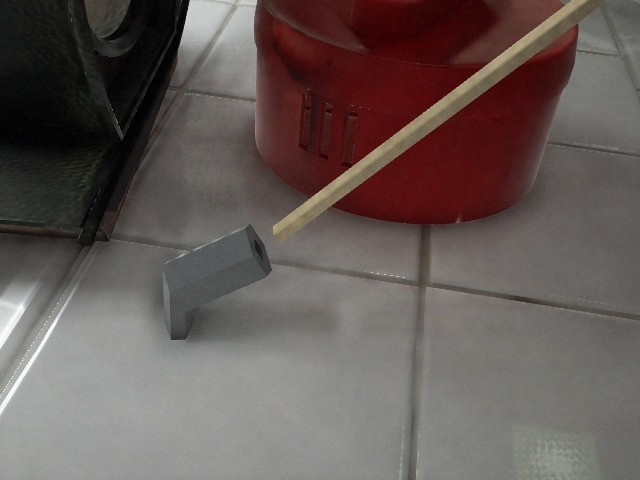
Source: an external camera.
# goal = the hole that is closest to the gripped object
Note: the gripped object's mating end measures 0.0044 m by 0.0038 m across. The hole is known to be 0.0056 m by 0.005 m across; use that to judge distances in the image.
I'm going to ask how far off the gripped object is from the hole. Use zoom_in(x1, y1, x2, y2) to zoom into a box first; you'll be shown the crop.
zoom_in(230, 160, 380, 310)
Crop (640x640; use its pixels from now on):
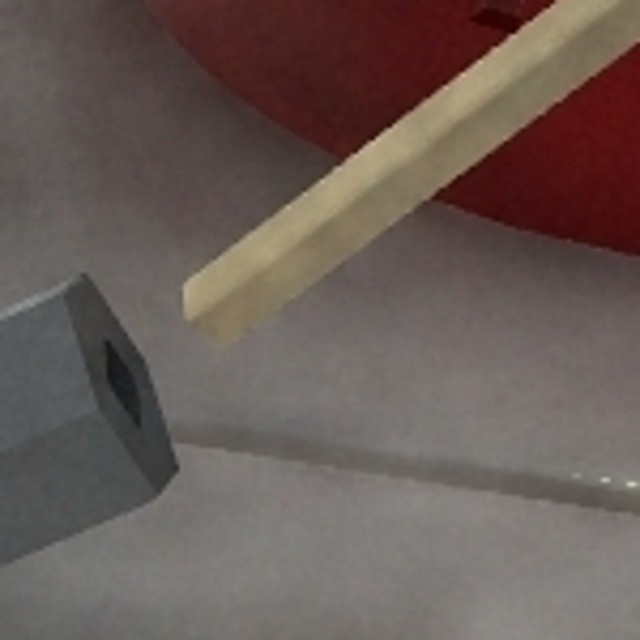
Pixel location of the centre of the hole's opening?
(122, 383)
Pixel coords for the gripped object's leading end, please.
(203, 317)
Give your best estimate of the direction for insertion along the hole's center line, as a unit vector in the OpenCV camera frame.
[-0.90, 0.39, 0.17]
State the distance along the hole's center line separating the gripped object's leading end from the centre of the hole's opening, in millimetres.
7 mm
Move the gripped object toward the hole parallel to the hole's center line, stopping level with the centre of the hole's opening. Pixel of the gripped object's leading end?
(109, 358)
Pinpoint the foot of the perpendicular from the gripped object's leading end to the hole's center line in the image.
(216, 342)
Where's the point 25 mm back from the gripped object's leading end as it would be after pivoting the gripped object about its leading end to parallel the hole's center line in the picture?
(550, 163)
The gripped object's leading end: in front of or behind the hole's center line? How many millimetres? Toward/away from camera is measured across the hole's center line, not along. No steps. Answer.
in front, 1 mm
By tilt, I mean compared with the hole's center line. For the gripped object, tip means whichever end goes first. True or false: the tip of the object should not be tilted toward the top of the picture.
False
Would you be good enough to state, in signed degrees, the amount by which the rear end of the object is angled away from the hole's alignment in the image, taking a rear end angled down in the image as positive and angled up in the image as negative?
-12°
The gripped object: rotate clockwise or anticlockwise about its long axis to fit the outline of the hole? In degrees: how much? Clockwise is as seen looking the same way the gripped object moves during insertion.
Can't tell exactly from this view: somewhere between 9° clockwise and 21° anticlockwise. I'd look again from closer, or from another side.
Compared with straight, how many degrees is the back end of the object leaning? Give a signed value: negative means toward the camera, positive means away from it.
-9°
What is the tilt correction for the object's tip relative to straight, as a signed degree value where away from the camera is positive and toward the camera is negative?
-9°
